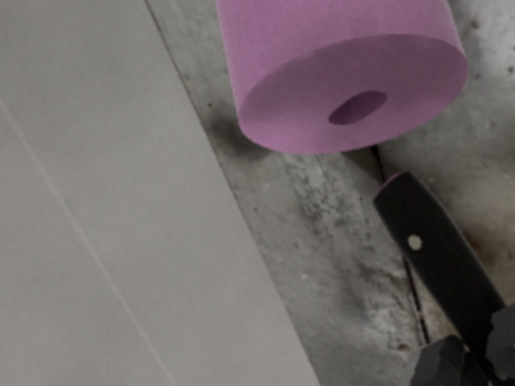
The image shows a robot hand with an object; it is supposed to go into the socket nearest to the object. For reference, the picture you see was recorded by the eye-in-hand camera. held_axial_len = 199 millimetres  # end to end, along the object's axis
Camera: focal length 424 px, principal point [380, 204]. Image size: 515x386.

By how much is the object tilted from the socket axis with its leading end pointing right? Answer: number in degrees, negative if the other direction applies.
-17
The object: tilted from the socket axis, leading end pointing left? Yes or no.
yes
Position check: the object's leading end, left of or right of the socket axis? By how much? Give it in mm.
4 mm right
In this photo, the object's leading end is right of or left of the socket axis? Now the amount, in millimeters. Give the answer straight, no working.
4 mm right
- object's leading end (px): [389, 181]
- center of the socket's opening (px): [357, 109]
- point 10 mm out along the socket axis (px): [365, 138]
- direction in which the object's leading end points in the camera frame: [-0.53, -0.83, 0.19]
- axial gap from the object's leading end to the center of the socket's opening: 25 mm
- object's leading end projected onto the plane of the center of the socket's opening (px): [369, 104]
